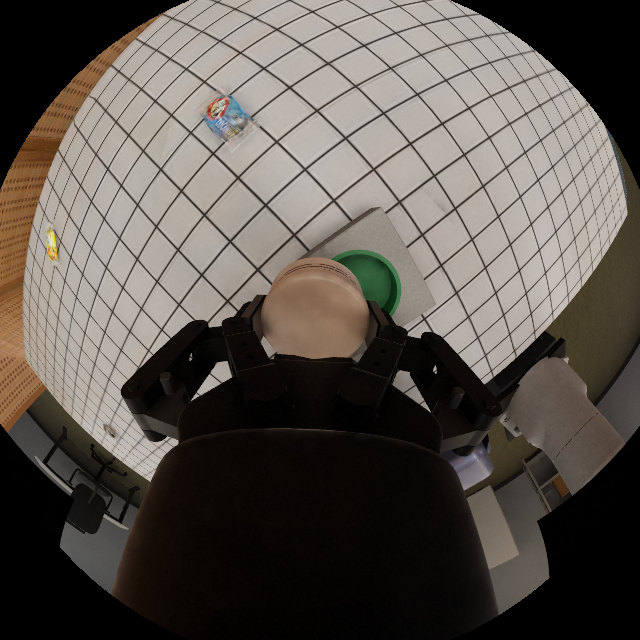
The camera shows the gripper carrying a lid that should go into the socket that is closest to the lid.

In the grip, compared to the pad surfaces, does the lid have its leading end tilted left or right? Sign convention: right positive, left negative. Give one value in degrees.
0
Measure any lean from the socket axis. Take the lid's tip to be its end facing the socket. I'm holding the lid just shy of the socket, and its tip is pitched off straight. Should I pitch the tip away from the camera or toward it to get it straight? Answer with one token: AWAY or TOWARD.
AWAY
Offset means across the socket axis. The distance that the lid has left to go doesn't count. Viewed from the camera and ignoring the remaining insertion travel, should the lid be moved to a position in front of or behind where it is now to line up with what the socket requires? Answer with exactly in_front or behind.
behind
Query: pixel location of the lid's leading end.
(315, 302)
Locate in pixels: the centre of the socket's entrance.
(358, 294)
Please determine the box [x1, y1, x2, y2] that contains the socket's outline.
[318, 254, 397, 330]
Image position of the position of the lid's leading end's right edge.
(362, 291)
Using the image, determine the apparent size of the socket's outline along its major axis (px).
80 px
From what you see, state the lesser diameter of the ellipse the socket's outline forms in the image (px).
75 px
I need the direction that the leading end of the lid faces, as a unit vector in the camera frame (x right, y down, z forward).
[0.01, -0.52, 0.85]
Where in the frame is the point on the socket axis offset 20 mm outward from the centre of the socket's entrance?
(363, 303)
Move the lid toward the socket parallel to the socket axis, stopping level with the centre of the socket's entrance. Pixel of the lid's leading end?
(316, 289)
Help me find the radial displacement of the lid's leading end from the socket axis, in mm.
35 mm
